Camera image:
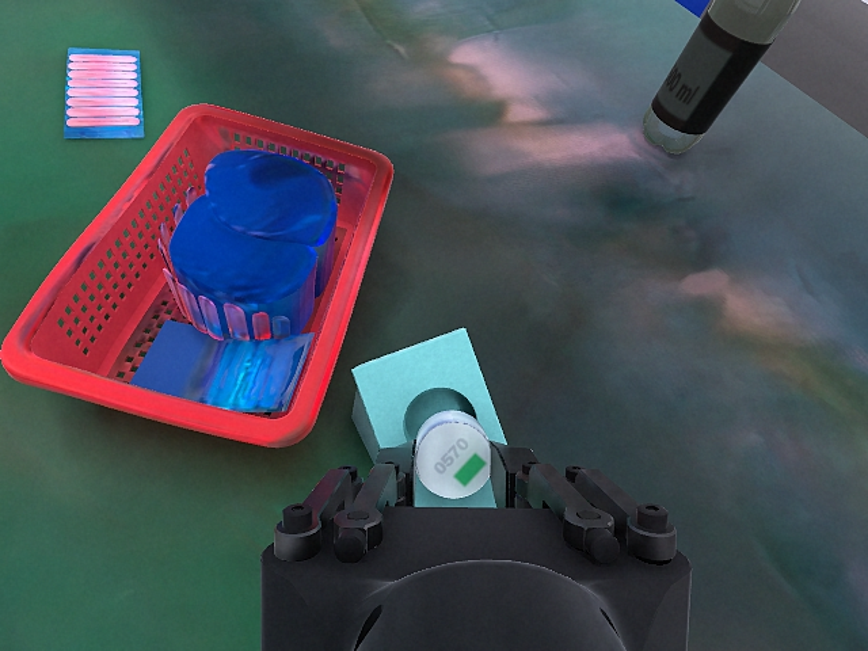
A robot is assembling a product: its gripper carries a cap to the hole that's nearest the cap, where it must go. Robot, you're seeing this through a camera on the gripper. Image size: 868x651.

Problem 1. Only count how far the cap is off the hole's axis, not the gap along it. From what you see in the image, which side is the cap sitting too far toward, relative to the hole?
The right

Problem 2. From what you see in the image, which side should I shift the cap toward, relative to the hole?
The left

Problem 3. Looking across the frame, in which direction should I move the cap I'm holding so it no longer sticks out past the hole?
To the left.

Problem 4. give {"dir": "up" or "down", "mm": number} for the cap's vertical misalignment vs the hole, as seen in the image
{"dir": "down", "mm": 7}

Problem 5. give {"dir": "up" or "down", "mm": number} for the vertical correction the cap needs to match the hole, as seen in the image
{"dir": "up", "mm": 7}

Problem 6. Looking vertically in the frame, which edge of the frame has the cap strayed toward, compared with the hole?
The bottom edge
